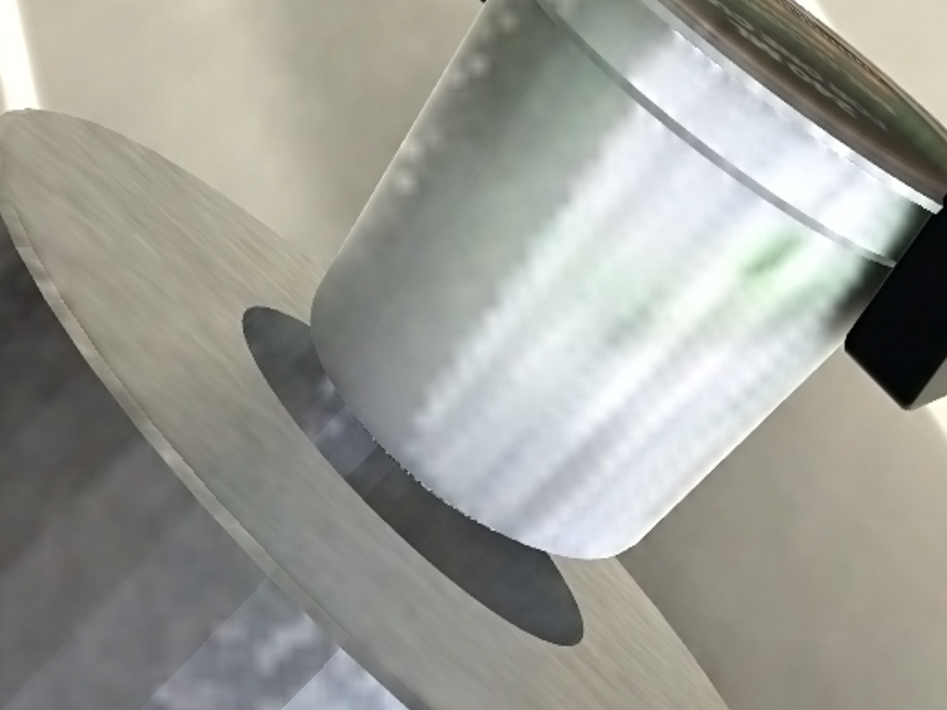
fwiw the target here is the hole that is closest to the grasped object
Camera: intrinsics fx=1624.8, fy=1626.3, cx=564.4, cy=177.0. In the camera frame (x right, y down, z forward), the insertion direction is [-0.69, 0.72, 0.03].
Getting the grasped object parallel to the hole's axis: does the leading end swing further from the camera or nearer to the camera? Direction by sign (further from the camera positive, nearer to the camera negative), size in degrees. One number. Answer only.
-15
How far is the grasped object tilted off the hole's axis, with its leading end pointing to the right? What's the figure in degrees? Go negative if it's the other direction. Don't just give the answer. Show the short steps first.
Leading end at [470, 421]
30 mm back along its center line: [671, 165]
If it were straight, that would be at [703, 181]
The difference has a component of 33.4 px to the left
At about 11.54 px/mm, that's 33.4 / 11.54 = 2.9 mm
Its back end leans asin(2.9 / 30) = 6° that way, so its leading end points to the right
So: 6
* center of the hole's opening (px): [416, 469]
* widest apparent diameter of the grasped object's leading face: 397 px
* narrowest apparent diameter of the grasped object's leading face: 169 px
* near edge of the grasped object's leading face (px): [409, 494]
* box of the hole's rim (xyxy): [243, 306, 583, 646]
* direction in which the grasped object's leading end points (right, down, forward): [-0.58, 0.76, 0.28]
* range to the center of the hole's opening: 14.8 cm
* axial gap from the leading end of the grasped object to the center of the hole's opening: 6.3 mm
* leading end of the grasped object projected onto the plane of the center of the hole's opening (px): [421, 472]
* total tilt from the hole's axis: 16°
